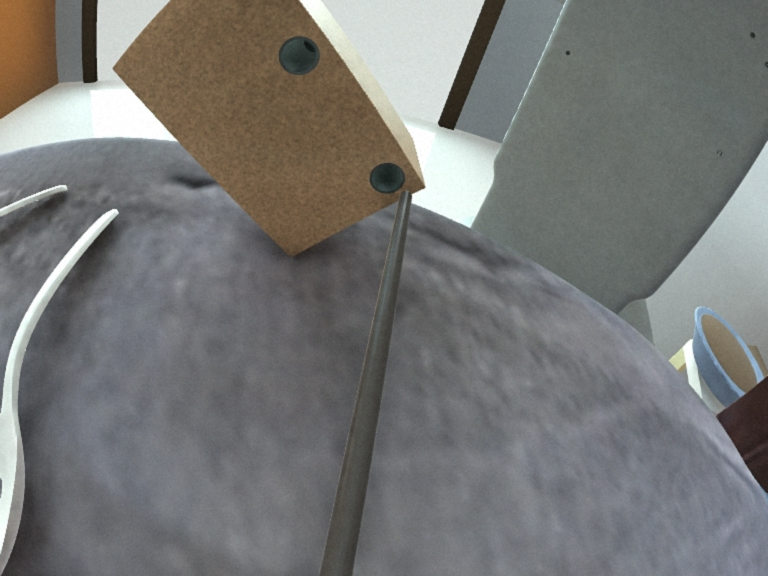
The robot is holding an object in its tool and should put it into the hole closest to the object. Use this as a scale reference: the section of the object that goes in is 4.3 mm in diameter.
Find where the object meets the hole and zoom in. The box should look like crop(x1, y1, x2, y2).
crop(350, 140, 450, 240)
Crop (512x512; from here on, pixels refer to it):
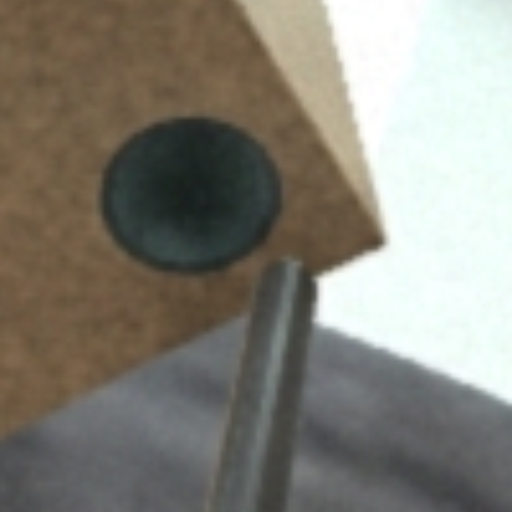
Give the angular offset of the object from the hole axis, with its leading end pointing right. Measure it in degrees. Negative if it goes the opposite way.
10
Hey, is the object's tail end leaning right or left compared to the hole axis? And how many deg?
10° left
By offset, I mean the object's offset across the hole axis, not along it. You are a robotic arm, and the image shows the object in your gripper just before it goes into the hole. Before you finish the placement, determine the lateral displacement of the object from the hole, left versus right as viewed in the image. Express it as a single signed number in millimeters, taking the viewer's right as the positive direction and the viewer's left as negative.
+5.4 mm
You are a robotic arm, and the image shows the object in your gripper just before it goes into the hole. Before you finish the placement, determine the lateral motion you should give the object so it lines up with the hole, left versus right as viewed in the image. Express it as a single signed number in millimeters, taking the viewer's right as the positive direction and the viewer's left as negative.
-5.4 mm
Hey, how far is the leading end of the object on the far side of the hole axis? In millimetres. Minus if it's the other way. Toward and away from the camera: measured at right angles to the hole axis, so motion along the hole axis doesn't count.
3.7
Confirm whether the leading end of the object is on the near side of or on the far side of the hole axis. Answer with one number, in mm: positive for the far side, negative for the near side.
3.7
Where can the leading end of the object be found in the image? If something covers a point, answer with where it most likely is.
(287, 280)
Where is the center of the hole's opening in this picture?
(190, 197)
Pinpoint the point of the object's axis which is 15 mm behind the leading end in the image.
(263, 418)
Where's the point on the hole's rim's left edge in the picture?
(114, 207)
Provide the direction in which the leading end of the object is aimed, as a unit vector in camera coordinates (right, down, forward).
[0.14, -0.71, 0.69]
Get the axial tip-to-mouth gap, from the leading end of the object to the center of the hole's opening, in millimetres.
5.3
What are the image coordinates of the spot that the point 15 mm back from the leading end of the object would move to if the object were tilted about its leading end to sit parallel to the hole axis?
(309, 419)
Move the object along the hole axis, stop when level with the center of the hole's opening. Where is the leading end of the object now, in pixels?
(281, 238)
